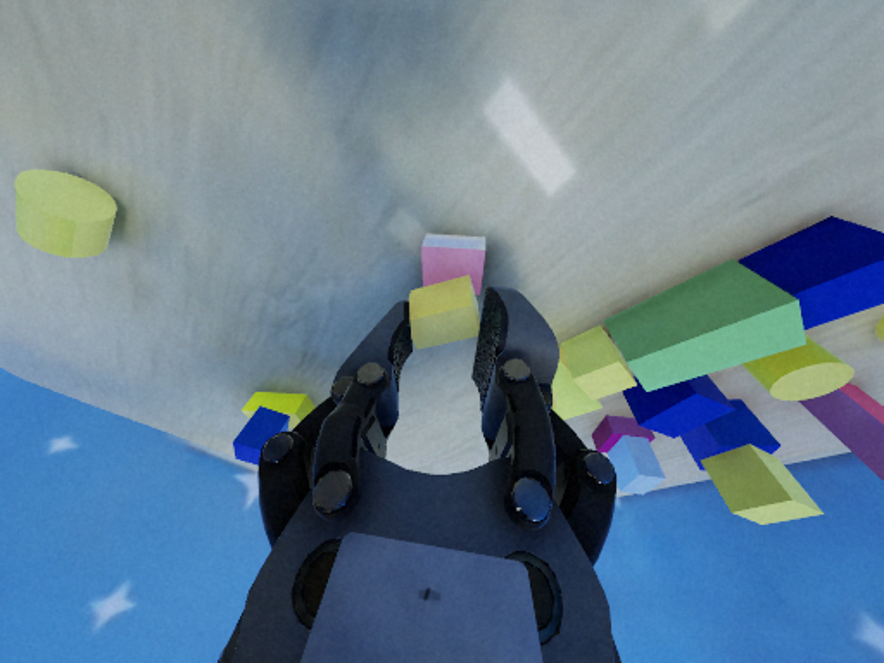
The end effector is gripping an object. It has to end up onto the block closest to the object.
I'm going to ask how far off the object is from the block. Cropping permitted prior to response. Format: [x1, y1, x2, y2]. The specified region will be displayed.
[360, 200, 540, 380]
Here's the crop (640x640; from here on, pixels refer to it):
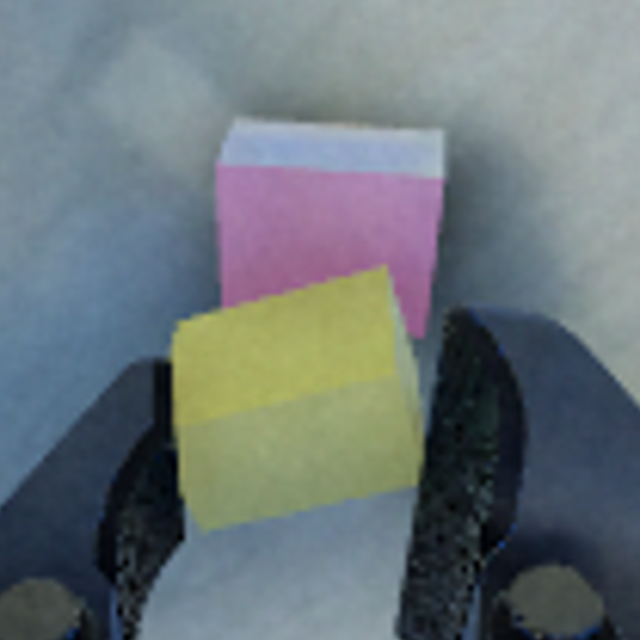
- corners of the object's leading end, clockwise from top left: [177, 322], [386, 265], [416, 366], [220, 414]
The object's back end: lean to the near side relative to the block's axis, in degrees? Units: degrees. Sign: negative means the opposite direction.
2
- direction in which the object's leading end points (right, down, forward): [0.04, -0.63, 0.77]
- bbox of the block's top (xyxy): [215, 161, 445, 337]
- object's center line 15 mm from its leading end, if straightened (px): [285, 407]
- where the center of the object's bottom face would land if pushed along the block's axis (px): [301, 330]
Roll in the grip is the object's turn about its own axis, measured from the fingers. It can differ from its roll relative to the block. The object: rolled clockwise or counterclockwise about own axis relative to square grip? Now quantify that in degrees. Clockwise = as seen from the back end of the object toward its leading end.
19° counterclockwise
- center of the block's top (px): [325, 253]
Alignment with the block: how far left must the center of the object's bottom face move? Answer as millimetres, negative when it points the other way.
-1.3
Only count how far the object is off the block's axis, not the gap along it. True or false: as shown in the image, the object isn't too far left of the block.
False
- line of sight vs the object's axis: 32°
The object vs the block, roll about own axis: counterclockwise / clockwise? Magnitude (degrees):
19° counterclockwise
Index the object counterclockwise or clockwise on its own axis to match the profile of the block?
clockwise
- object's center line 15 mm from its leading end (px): [294, 406]
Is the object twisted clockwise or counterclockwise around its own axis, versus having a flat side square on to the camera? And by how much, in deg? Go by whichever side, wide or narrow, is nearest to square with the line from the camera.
21° counterclockwise
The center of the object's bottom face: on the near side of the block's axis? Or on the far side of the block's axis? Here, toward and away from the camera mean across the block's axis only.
far side
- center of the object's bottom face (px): [298, 344]
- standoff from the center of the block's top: 3.6 mm
